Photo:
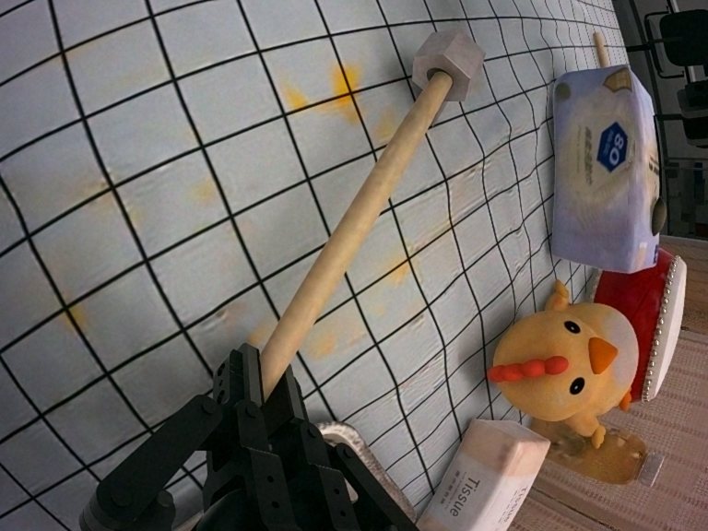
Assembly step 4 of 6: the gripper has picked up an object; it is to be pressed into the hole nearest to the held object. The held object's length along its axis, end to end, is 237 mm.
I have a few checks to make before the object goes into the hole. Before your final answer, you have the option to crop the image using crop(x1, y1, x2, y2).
crop(400, 40, 500, 140)
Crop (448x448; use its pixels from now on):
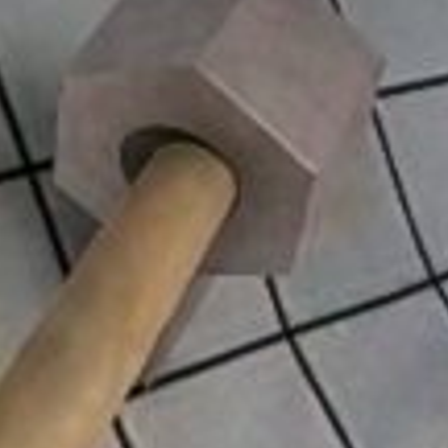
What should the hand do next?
Move the object 1.7 mm to the left and 3.0 mm away from the viewer. Then push it straight in.
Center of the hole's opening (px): [178, 177]
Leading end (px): [197, 171]
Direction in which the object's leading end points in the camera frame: [0.50, -0.85, 0.18]
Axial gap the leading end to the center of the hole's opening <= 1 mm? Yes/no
Yes
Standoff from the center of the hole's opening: 0.1 mm
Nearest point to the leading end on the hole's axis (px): [177, 177]
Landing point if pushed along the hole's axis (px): [197, 171]
